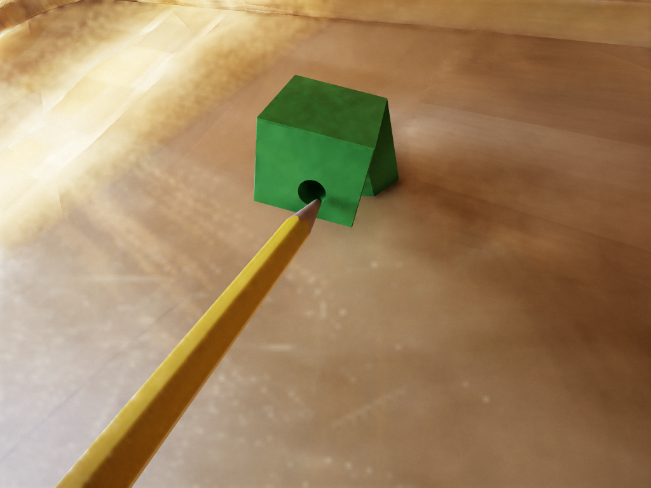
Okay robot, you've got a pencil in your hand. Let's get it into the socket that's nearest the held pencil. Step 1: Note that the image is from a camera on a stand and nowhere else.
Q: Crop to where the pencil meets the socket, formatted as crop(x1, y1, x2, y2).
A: crop(240, 160, 380, 300)
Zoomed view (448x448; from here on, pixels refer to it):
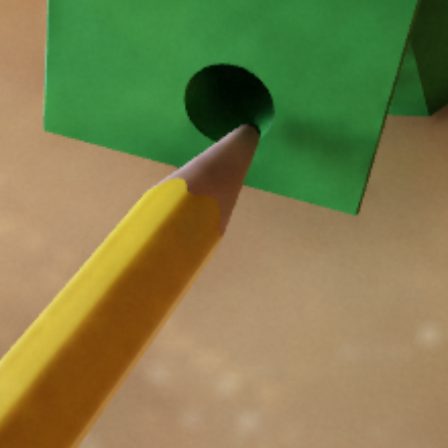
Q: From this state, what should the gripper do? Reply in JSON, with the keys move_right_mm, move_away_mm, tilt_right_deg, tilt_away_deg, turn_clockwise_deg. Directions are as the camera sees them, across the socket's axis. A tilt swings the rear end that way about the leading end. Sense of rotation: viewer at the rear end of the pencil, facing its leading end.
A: {"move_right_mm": -2.8, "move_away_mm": 0.0, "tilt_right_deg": 9, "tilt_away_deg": 4, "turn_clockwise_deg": 0}
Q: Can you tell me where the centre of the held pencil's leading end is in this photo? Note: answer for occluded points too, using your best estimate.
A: (253, 129)
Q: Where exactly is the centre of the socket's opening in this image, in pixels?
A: (229, 106)
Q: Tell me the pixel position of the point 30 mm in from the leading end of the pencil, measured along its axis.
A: (101, 325)
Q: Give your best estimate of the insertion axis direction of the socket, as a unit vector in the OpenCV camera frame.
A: [0.21, -0.65, 0.73]
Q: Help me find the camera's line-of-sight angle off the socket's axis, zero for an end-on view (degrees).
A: 36 deg
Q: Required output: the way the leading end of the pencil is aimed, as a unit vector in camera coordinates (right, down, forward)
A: [0.33, -0.54, 0.78]
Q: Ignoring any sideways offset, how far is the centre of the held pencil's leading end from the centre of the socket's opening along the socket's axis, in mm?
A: 2 mm
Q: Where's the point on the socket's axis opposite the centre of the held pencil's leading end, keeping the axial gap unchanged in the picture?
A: (224, 116)
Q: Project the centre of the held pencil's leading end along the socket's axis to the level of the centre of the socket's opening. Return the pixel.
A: (257, 118)
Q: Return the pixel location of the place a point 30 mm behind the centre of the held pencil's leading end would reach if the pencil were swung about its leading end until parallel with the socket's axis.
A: (156, 374)
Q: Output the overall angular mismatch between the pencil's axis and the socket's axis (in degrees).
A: 10 deg
